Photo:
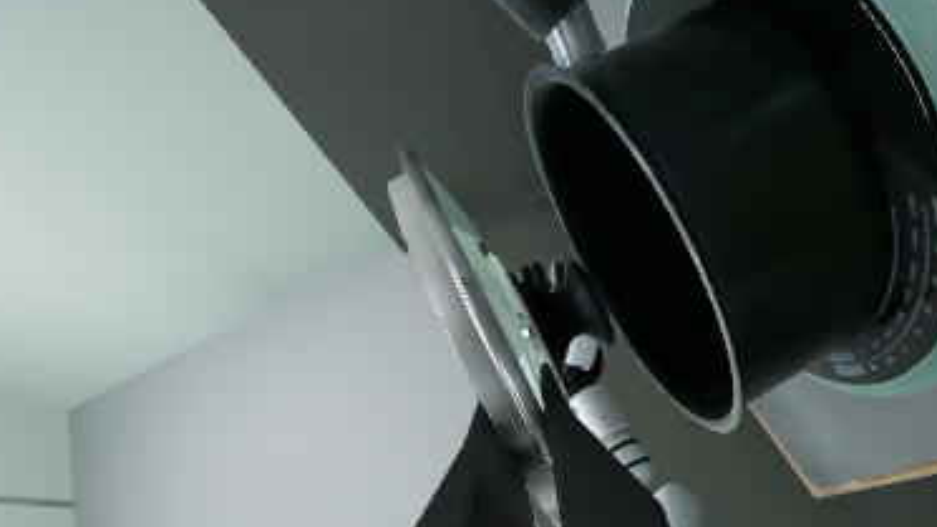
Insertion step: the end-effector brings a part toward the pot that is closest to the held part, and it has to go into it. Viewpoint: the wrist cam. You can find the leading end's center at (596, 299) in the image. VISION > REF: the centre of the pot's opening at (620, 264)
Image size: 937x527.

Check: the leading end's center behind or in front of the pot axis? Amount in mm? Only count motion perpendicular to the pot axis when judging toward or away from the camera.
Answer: Unclear from this view: somewhere between 5 mm in front and 17 mm behind. I'd look again from closer, or from another side.
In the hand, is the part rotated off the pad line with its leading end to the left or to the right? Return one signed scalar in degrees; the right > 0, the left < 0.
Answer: 76
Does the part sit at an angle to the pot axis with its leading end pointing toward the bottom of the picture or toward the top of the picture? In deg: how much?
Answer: Down, 2 deg
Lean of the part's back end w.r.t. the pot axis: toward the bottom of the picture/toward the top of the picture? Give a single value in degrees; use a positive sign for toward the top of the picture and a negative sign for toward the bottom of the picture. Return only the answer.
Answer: 2
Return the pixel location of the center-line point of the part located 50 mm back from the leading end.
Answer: (505, 345)
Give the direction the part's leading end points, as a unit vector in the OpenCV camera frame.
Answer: [0.89, -0.44, 0.12]
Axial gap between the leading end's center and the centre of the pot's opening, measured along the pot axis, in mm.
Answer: 19 mm
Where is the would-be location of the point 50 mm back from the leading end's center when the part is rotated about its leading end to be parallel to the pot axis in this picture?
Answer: (507, 348)
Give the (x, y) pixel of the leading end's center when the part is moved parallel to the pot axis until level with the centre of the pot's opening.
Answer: (630, 281)
